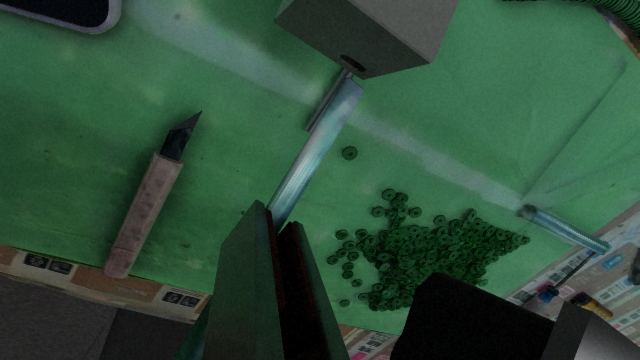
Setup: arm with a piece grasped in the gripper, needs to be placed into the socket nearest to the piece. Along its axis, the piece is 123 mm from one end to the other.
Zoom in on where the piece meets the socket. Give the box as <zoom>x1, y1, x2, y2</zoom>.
<zoom>280, 20, 420, 160</zoom>
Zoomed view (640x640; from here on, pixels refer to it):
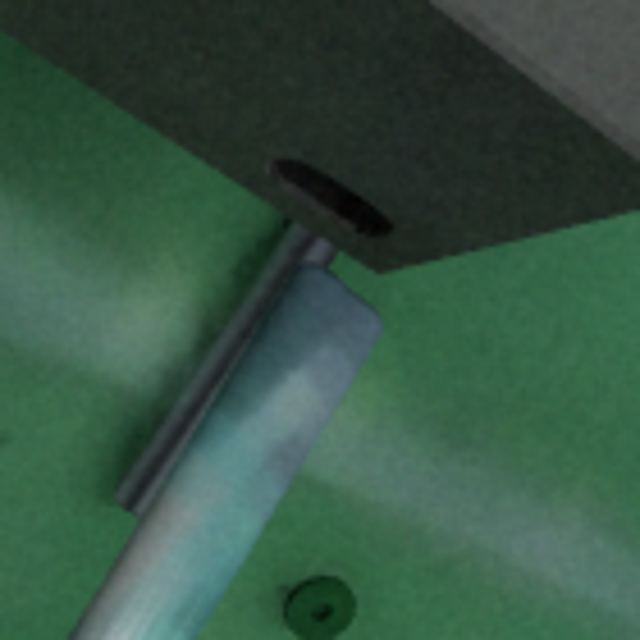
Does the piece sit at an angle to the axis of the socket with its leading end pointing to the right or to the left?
right
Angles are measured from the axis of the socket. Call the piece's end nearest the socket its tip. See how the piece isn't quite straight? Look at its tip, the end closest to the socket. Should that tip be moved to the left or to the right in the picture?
Left
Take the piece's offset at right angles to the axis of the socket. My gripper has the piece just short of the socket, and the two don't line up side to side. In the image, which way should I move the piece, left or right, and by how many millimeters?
Left, 4.0 mm
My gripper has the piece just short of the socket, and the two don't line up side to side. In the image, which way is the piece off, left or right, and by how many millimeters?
Right, 4.0 mm
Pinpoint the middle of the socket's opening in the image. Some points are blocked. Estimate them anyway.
(328, 198)
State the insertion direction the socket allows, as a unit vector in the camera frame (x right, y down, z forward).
[0.39, -0.92, 0.04]
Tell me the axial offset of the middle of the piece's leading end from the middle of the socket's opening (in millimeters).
6.2 mm
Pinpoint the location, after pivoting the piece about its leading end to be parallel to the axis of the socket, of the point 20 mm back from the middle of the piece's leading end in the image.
(244, 521)
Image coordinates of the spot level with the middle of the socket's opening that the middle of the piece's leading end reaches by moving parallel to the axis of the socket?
(373, 221)
